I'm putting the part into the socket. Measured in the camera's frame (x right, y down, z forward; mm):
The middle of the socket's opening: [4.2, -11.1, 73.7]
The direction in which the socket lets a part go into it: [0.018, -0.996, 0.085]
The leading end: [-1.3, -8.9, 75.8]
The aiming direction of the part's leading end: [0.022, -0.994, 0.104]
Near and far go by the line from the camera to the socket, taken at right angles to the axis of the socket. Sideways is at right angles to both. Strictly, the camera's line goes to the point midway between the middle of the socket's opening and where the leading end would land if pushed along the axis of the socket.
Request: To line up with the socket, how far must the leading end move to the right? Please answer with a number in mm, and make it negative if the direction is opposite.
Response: 5.4
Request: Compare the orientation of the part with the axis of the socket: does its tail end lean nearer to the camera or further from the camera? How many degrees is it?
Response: 1.1 degrees nearer
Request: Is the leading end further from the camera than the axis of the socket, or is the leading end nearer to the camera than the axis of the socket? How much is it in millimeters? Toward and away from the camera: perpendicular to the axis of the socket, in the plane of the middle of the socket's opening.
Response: 2.2 mm further
